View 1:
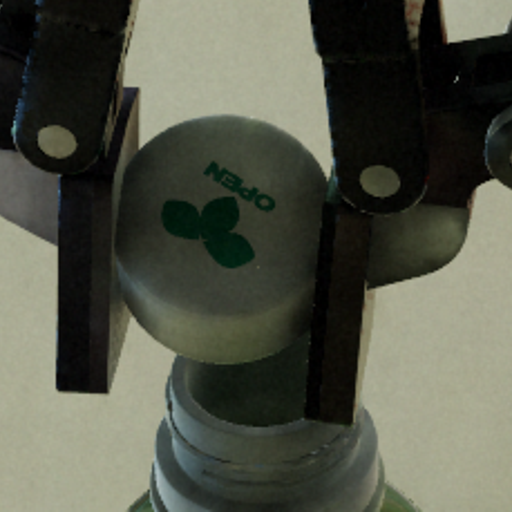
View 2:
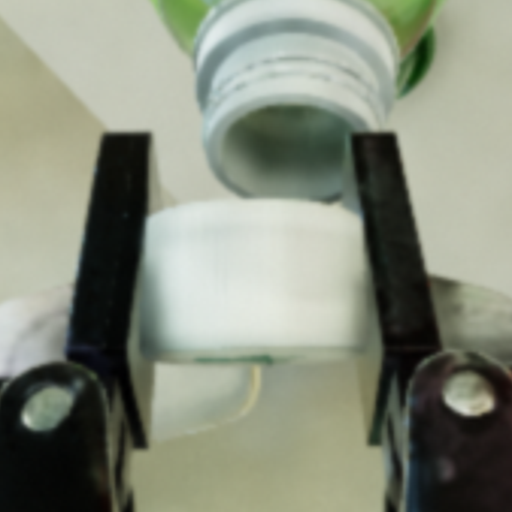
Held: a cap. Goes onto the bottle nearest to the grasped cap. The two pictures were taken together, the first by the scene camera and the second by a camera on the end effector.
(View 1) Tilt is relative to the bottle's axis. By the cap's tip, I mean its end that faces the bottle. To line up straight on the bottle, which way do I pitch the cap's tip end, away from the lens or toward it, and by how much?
Toward the lens, 24.9°

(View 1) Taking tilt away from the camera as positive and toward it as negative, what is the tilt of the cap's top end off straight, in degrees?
-24.9°

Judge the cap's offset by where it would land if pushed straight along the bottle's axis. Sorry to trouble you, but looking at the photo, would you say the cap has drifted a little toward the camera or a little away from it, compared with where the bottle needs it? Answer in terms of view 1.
away

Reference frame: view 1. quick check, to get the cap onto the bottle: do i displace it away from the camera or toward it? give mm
toward the camera, 5 mm

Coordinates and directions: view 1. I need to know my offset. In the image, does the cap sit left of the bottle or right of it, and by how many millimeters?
Left of it, 4 mm
